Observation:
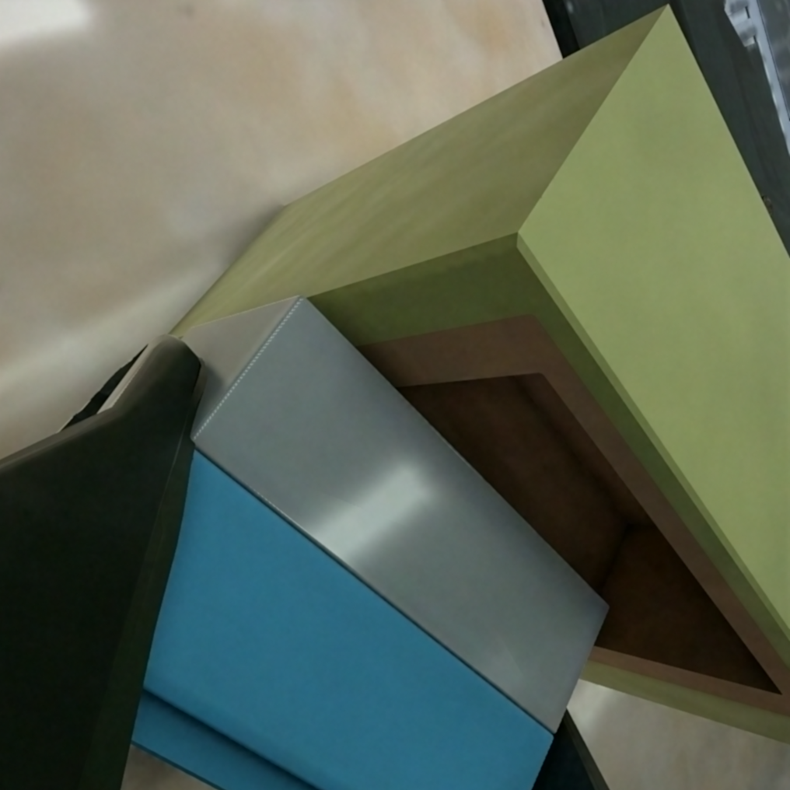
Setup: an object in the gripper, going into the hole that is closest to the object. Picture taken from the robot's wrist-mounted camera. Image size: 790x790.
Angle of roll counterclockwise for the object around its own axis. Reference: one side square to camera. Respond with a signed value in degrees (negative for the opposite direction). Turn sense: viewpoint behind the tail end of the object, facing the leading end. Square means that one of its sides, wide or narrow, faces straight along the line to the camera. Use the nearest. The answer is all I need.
-33

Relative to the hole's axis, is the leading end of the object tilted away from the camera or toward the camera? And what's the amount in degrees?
Toward, 4°

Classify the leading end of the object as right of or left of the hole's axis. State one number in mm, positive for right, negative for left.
-24.7

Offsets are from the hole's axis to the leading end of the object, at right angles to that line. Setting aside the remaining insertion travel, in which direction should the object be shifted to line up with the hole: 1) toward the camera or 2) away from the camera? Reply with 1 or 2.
2

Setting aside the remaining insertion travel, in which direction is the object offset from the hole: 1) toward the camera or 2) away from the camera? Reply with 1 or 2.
1

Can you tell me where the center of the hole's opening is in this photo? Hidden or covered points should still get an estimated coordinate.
(565,545)

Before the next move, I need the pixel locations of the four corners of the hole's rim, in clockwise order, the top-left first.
(343,392), (541,372), (783,695), (578,641)

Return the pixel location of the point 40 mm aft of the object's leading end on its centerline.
(235,742)

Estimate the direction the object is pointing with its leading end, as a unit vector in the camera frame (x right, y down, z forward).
[0.50, -0.77, 0.39]

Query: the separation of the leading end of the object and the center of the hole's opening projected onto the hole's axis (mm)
3.2 mm

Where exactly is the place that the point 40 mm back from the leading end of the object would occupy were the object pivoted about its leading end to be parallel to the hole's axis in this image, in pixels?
(232,741)

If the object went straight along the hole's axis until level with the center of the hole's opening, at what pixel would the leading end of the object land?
(414,450)

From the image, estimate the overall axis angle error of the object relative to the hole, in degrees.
4°
